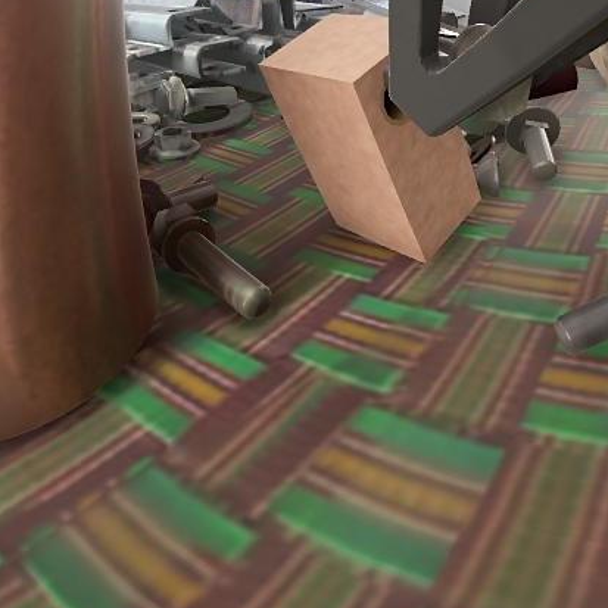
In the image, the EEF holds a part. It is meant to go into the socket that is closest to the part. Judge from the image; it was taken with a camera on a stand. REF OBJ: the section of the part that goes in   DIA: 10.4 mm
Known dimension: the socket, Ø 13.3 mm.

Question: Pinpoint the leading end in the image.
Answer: (394, 75)
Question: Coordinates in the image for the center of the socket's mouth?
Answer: (401, 96)
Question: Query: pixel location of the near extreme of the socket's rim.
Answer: (384, 93)
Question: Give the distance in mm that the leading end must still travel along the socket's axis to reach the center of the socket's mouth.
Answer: 1.5 mm
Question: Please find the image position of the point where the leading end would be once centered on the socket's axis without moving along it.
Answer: (405, 97)
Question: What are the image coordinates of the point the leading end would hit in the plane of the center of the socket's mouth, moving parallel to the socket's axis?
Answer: (389, 74)
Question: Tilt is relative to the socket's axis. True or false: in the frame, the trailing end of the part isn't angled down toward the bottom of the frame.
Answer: True
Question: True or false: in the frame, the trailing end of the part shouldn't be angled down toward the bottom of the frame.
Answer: False
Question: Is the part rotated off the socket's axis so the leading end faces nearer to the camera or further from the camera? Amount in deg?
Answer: Further, 2 degrees
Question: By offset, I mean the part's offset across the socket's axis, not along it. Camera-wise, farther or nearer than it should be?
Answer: Nearer
